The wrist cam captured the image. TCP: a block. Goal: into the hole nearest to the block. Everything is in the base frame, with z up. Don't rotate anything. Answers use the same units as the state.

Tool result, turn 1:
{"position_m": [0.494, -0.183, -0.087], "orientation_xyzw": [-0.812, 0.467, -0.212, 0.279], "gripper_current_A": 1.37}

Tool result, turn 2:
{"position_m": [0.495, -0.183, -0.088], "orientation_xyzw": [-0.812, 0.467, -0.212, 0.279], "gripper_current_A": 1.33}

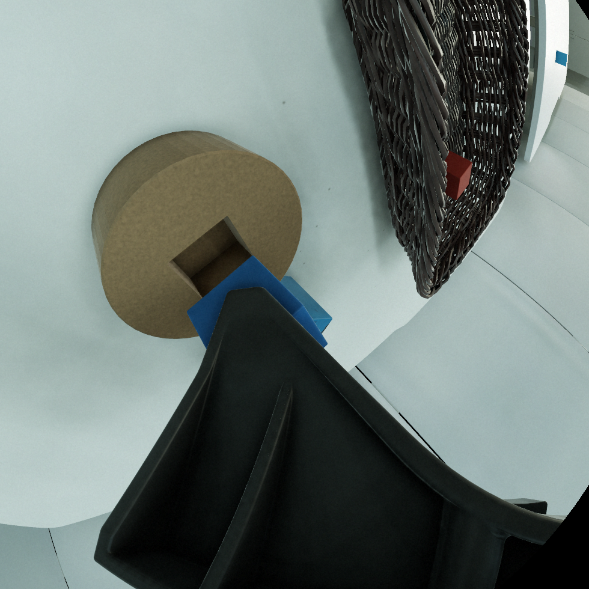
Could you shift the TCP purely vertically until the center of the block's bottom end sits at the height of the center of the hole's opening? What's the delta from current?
[0.000, 0.000, -0.027]
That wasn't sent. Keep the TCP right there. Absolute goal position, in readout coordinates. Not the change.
[0.495, -0.183, -0.088]
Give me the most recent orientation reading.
[-0.812, 0.467, -0.212, 0.279]
